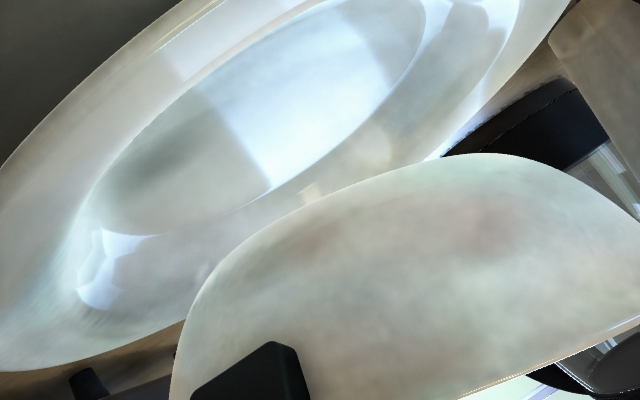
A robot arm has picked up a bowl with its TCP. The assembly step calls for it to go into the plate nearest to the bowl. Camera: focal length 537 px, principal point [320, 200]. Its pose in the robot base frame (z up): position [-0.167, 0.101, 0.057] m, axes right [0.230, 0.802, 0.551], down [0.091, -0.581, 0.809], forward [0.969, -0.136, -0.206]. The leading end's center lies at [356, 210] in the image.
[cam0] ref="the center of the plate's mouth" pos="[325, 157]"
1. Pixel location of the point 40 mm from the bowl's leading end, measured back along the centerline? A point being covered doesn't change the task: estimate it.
[411, 346]

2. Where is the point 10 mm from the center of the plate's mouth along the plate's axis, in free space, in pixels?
[347, 188]

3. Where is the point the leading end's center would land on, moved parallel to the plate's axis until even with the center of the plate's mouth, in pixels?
[330, 172]

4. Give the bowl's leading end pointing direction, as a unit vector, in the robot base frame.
[0.05, 0.22, -0.97]

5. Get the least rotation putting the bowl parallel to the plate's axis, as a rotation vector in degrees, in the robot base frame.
[-13, 3, 0]

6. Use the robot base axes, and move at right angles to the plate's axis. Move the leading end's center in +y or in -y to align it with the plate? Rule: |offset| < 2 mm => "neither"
+y

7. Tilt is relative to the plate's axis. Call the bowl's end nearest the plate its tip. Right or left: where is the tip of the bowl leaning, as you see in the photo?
right

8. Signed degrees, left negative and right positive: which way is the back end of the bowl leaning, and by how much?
-13°

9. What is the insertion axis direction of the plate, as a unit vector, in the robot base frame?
[0.00, 0.00, -1.00]

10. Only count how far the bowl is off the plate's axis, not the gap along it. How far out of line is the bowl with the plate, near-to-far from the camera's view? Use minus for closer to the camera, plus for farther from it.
+16.8 mm

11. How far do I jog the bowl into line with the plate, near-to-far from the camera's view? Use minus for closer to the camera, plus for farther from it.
-16.8 mm

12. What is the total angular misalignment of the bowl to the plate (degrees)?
13°
